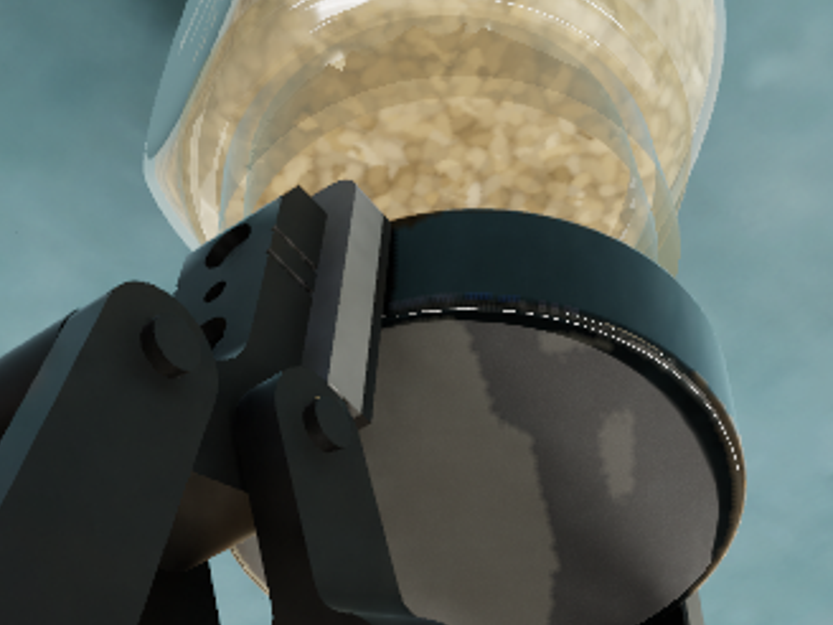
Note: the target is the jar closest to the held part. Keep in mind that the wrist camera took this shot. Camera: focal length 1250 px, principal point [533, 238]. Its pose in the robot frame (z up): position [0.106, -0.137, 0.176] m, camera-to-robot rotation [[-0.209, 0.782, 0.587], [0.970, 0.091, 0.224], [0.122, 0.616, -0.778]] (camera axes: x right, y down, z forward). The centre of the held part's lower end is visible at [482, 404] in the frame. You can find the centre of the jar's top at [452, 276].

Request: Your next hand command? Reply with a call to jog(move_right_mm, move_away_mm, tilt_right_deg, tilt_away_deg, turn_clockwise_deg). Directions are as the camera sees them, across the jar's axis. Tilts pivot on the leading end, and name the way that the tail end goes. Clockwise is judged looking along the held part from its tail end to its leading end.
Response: jog(-1.9, -16.8, 6, 2, 0)

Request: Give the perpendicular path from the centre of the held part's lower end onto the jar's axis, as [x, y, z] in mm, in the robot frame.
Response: [-15.7, -6.3, 0.0]

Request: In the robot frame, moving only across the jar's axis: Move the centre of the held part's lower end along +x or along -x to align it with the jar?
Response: -x

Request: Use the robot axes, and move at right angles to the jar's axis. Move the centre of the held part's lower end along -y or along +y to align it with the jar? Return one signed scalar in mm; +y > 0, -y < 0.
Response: -6
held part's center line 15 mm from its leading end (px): [480, 488]
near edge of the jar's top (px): [427, 75]
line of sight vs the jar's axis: 40°
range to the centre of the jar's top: 16.5 cm
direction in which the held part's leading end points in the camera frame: [-0.01, -0.60, 0.80]
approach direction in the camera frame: [-0.12, -0.62, 0.78]
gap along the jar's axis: 7 mm
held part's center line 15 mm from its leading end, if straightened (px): [493, 489]
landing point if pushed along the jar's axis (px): [477, 366]
